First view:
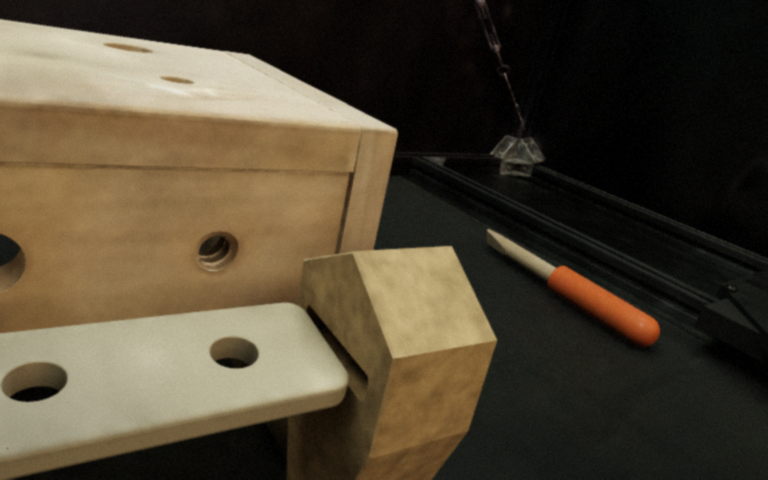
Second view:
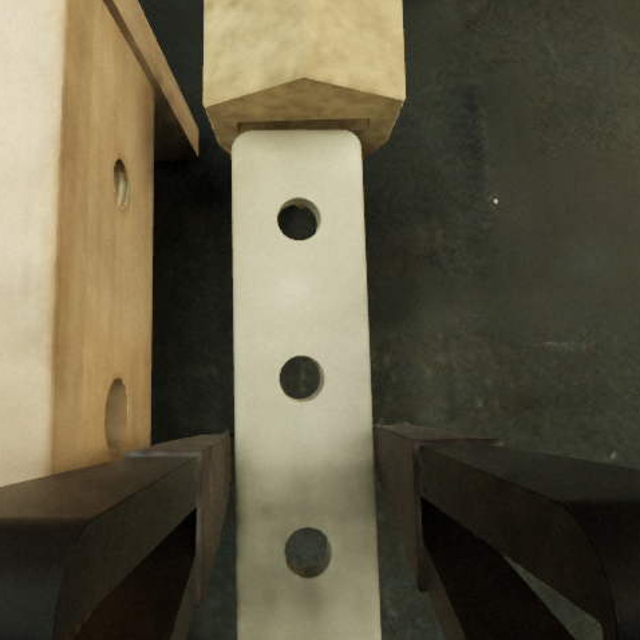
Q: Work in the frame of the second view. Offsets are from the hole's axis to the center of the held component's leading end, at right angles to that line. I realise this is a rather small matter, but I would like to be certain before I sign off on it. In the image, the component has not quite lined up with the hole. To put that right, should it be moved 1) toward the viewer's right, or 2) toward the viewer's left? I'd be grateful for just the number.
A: 1

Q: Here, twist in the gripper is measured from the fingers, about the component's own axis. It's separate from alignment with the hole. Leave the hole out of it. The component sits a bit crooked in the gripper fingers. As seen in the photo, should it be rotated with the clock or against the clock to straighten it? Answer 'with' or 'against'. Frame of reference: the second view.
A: against

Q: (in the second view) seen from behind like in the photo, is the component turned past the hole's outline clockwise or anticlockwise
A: clockwise

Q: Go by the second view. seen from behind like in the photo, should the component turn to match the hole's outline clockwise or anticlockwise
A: anticlockwise

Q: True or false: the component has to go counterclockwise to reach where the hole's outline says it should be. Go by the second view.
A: True.
